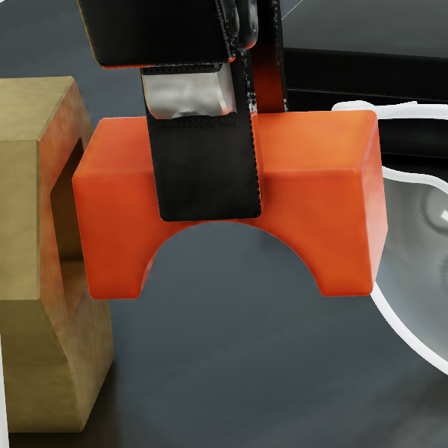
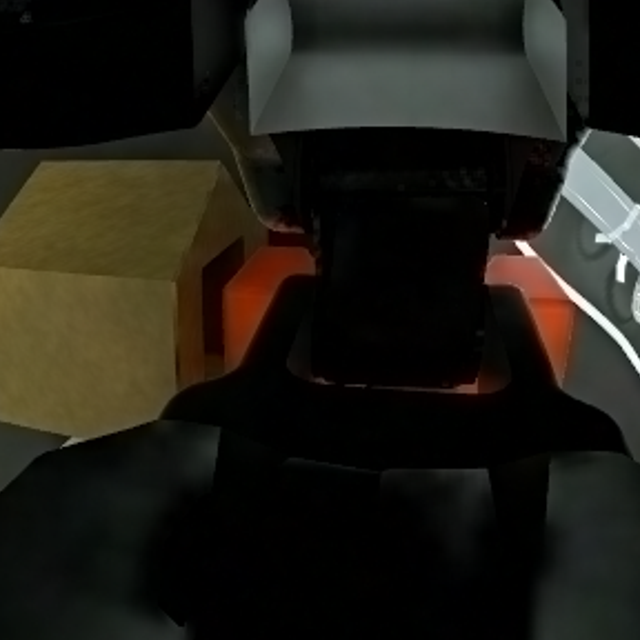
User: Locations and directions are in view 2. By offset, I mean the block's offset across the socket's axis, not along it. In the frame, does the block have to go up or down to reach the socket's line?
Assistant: It has to go up in the frame.

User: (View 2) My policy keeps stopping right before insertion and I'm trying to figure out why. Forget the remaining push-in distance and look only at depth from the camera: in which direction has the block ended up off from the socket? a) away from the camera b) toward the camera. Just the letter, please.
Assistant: b

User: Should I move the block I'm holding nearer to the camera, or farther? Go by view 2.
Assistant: I should move it farther.

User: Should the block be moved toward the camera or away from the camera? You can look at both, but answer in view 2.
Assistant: away from the camera
